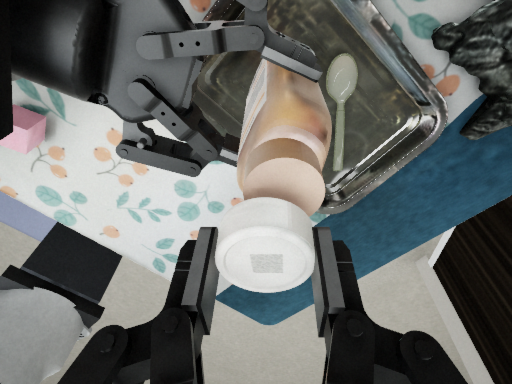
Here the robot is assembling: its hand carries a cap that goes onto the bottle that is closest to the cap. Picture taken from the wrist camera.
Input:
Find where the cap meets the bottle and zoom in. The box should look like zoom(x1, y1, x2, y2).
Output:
zoom(180, 120, 390, 330)
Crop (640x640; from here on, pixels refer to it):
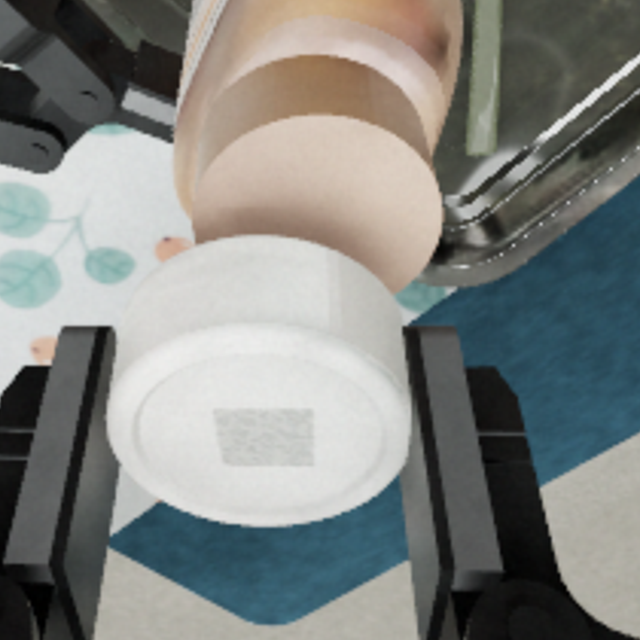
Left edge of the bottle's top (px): (190, 227)
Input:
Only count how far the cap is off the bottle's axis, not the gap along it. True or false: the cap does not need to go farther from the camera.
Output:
True
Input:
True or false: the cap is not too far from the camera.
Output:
False
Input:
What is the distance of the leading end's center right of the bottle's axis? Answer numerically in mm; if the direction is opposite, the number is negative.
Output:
-8.4
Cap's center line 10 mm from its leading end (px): (260, 395)
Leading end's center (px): (262, 342)
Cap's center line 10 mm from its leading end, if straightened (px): (261, 392)
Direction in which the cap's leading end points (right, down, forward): [0.04, -0.63, 0.78]
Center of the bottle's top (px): (316, 224)
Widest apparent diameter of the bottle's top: 251 px
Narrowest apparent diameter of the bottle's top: 201 px
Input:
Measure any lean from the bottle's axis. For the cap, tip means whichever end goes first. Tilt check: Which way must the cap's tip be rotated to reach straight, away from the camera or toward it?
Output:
The tip must be rotated 3° away from the camera.
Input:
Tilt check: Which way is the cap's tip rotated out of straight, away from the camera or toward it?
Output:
The tip is rotated 3° toward the camera.
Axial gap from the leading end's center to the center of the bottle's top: 11.2 mm
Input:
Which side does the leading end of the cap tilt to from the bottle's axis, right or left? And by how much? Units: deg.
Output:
1° right
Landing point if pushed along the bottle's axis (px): (262, 292)
